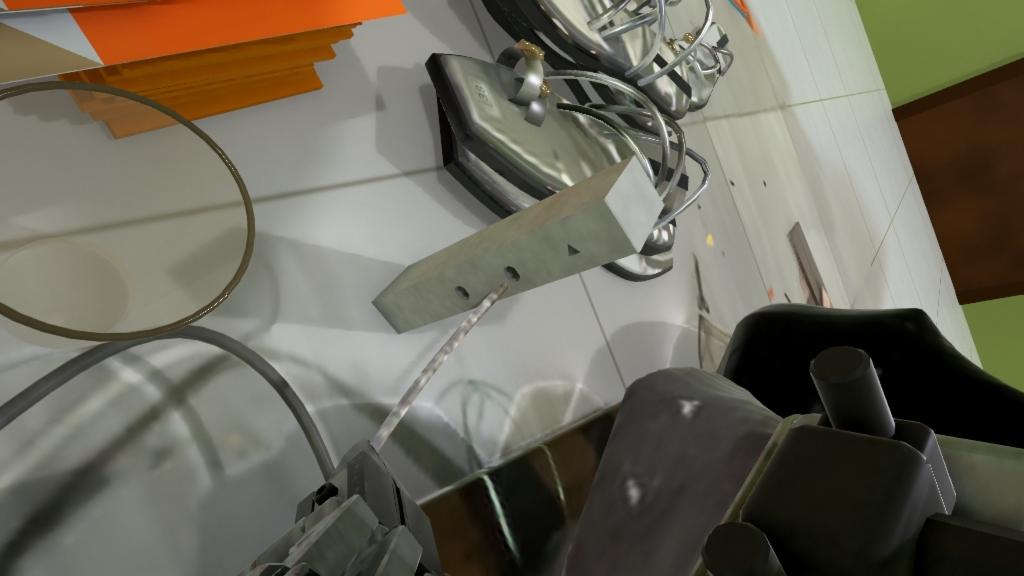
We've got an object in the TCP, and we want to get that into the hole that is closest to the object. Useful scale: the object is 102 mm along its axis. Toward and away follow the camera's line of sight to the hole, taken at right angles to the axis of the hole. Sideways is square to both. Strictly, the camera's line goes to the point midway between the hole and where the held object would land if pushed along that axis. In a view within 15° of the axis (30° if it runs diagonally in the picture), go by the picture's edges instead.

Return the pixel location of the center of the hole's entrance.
x=511, y=274

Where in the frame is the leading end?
x=504, y=285

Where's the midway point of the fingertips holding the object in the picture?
x=362, y=447

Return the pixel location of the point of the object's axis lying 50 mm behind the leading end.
x=438, y=370

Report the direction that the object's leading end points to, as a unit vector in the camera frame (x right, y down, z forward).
[0.45, -0.60, 0.66]

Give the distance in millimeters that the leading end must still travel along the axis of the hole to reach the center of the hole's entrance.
5.0 mm

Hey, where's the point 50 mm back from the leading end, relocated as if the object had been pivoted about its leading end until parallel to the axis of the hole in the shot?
x=438, y=369

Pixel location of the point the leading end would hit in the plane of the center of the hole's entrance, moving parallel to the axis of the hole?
x=509, y=278

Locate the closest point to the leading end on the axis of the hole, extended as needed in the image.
x=506, y=281

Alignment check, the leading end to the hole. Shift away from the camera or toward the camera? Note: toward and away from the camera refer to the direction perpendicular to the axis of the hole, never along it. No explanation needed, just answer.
Toward

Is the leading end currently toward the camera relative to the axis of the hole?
No

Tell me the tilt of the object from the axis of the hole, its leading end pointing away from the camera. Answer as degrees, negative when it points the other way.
-1

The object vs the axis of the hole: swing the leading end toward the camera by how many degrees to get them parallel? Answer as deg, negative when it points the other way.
-1

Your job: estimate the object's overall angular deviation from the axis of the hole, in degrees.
1°
